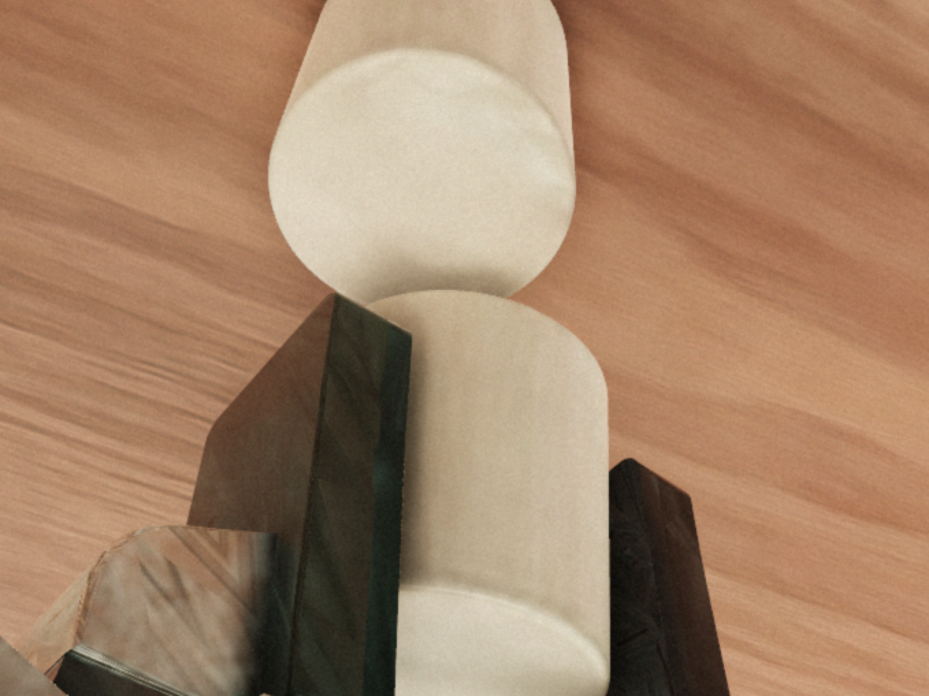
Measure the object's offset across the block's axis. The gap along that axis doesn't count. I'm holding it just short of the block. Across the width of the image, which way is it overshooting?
To the right.
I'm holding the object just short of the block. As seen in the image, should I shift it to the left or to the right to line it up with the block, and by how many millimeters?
To the left, 5.1 mm
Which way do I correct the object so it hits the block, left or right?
left
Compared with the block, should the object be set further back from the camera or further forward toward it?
Further forward
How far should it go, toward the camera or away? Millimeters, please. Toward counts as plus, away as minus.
+16.3 mm
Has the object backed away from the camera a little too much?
Yes
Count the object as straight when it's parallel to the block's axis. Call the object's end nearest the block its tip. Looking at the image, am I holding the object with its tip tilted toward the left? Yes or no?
No
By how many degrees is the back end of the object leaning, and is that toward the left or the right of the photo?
2°, toward the left.
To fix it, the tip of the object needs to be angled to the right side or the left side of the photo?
It needs to be angled to the left side.
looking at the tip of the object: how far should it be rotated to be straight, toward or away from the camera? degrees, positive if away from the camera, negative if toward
+8°
